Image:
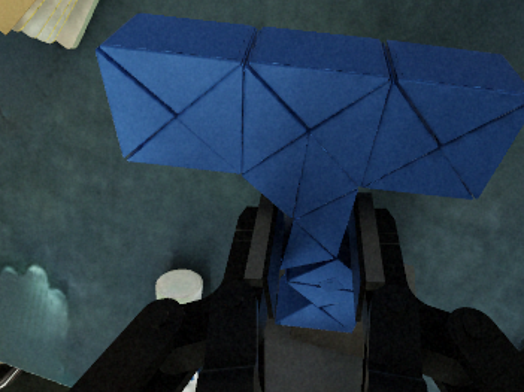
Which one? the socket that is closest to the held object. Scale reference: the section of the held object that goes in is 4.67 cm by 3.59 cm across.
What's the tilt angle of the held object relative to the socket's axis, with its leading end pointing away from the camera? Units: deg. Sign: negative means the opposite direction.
+6
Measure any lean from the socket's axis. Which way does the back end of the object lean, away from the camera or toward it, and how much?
Toward the camera, 6 degrees.
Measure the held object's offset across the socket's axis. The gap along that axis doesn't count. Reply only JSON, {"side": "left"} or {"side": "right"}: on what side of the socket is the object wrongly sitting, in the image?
{"side": "left"}
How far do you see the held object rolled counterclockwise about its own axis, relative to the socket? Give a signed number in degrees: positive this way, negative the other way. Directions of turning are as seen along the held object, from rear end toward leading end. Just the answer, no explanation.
+8
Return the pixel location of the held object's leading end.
(317,282)
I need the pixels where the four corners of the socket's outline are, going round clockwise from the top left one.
(308,254), (381,271), (379,362), (288,339)
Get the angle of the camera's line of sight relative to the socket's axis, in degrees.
37
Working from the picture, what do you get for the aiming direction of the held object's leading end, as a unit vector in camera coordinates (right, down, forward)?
[-0.09, 0.75, 0.66]
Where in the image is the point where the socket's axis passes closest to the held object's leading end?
(344,286)
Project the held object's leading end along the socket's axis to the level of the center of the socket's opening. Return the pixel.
(313,298)
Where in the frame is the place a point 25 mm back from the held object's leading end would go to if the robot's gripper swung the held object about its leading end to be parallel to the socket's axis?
(326,246)
